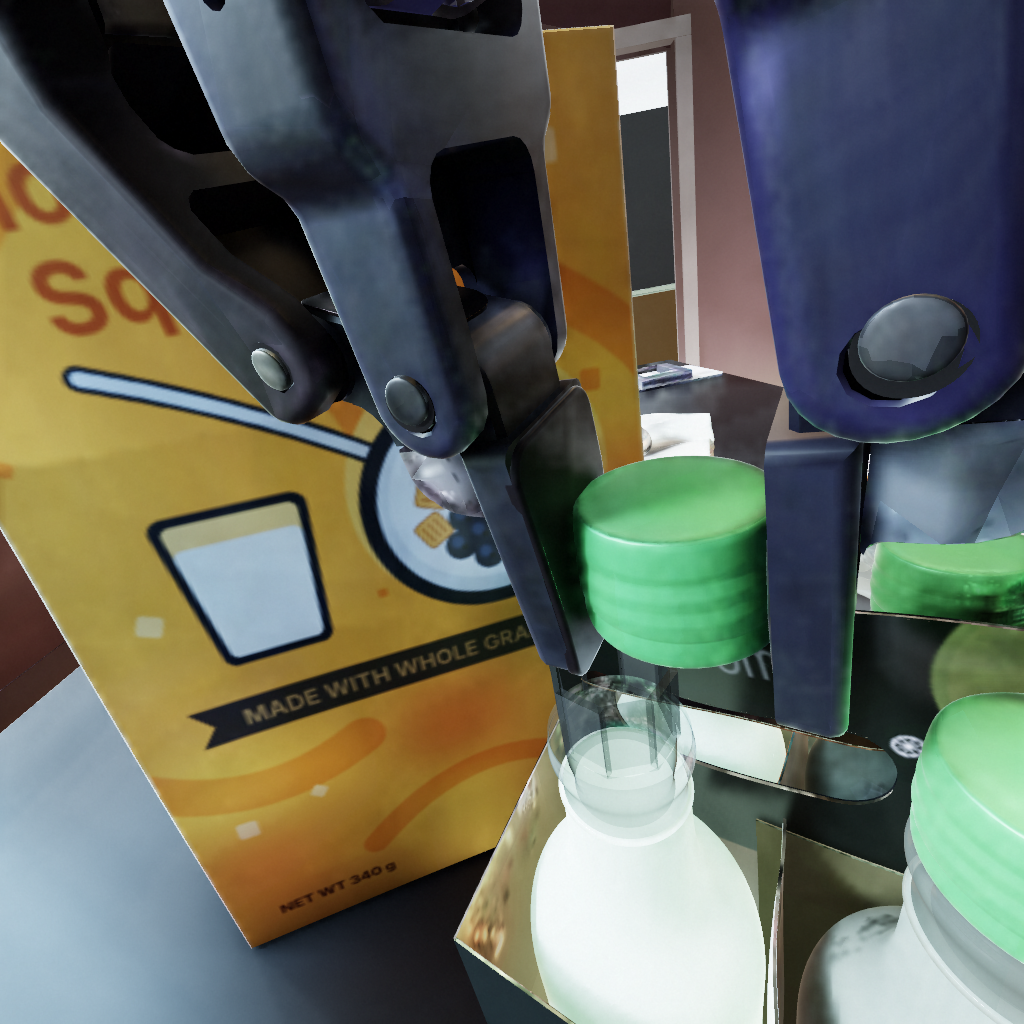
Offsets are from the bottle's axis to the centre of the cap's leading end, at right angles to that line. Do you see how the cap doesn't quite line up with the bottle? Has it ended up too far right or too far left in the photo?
It's ended up too far right.
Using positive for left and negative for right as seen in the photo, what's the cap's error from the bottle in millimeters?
-11.0 mm
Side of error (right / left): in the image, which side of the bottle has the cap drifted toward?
Right
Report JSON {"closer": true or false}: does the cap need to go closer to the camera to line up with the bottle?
{"closer": false}
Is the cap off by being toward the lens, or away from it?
Toward the lens, 5.3 mm.
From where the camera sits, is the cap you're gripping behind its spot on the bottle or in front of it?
In front
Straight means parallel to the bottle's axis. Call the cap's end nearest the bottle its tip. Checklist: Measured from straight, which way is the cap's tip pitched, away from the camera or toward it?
The tip is pitched 4° away from the camera.
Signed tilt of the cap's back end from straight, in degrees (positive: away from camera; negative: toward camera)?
-4°
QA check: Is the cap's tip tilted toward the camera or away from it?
The tip is tilted 4° away from the camera.
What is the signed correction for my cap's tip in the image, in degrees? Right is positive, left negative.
-2°
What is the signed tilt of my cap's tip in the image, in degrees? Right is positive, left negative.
2°
